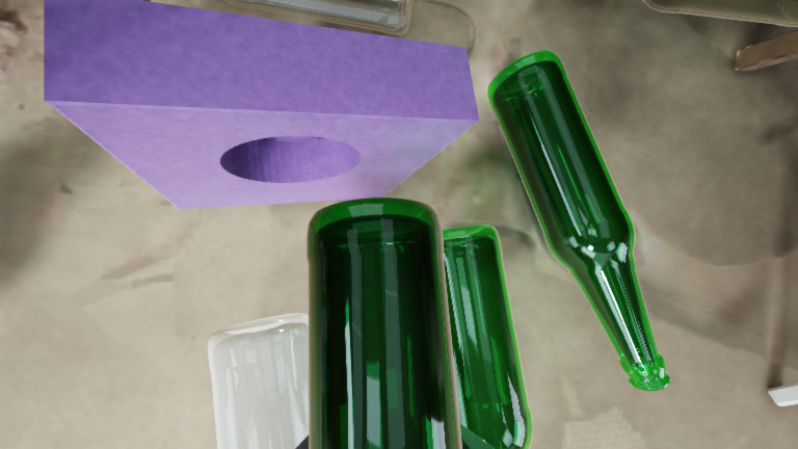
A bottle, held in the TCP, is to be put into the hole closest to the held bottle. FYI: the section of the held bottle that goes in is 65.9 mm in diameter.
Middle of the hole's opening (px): [295, 163]
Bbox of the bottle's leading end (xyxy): [314, 194, 432, 227]
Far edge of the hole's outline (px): [303, 182]
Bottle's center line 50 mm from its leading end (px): [379, 315]
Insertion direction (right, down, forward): [-0.14, -0.98, 0.13]
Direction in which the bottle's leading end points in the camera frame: [-0.07, -0.97, 0.23]
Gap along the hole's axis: 32.1 mm
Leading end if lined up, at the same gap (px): [301, 224]
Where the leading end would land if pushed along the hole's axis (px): [366, 153]

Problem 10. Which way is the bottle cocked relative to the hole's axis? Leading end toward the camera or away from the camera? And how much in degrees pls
Away, 5°

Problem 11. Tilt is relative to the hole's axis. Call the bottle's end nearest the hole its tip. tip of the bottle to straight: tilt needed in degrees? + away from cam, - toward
-5°

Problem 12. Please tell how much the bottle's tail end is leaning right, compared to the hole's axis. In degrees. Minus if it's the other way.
-5

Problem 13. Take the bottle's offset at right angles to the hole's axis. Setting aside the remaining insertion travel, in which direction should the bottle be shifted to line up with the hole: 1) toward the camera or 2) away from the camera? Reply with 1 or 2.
2
